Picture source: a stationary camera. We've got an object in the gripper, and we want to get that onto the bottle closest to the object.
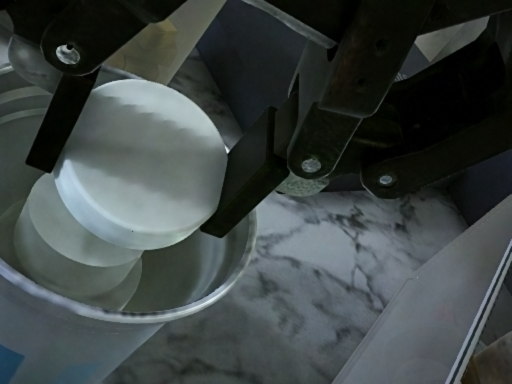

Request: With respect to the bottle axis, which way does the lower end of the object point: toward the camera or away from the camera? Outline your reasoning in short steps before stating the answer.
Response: If it were straight, the object would be seen about 48° from end-on
It's seen about 31° from end-on
Its top leans 48 - 31 = 17° toward the camera, so its lower end points away from the camera
=> Away

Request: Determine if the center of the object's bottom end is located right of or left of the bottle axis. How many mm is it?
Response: 5.0 mm right

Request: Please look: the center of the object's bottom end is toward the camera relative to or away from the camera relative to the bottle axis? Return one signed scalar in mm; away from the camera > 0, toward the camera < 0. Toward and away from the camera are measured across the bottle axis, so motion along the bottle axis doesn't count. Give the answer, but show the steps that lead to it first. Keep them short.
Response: Lower end at (137, 172), bottle at (93, 213)
Gap along the axis ≈ 30.0 mm
Pushed straight on, it lands at (101, 232)
Its miss has a component of 13.3 px toward the camera
Scale that way ≈ 2.37 px/mm
Offset = 13.3 / 2.37 = 5.6 mm
=> -5.6

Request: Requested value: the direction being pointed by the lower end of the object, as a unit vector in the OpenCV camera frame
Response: [-0.48, 0.38, 0.79]

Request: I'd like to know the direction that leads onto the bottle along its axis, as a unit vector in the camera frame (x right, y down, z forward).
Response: [-0.51, 0.61, 0.60]

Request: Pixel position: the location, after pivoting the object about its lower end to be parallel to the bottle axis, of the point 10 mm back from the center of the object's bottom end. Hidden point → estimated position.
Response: (151, 149)

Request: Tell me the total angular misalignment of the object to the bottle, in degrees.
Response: 17
